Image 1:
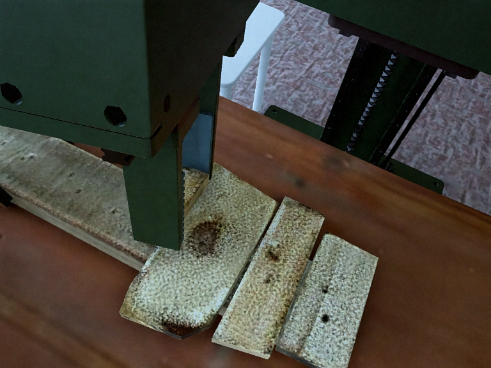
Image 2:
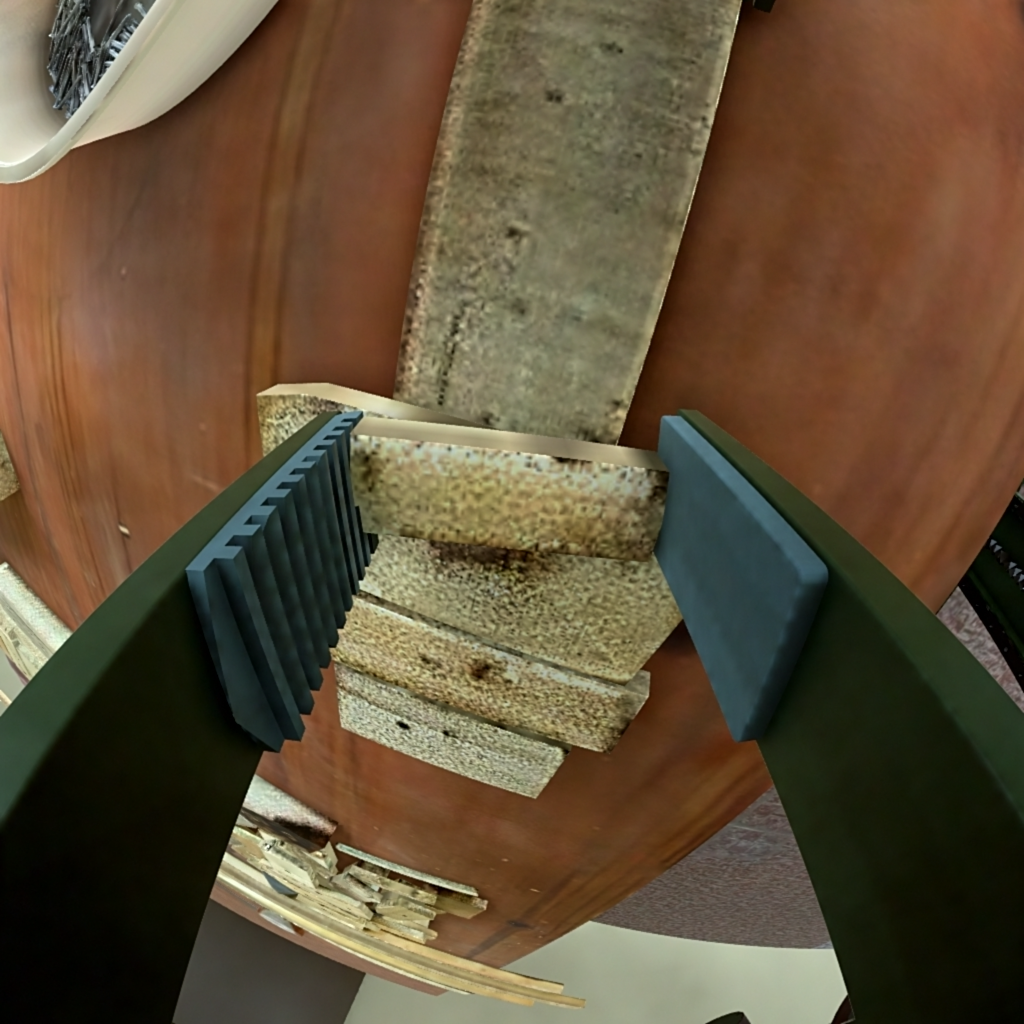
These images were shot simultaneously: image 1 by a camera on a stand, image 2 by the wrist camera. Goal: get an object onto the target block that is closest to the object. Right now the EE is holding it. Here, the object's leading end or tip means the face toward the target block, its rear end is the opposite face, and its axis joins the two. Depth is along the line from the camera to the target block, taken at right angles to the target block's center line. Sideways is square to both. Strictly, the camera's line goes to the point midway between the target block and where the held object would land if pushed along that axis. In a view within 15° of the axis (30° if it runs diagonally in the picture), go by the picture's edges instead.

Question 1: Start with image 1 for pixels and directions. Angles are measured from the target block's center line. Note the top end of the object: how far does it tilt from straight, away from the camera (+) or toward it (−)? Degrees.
14.3°
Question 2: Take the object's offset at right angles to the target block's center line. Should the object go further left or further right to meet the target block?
right
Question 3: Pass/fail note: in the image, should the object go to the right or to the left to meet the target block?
To the right
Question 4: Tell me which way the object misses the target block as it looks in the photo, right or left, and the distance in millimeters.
Left, 14.9 millimeters
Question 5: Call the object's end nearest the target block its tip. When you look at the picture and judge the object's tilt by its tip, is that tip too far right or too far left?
The tip is too far left.
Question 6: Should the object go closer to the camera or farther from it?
Closer
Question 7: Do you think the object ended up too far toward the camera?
No
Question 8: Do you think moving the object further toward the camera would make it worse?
No
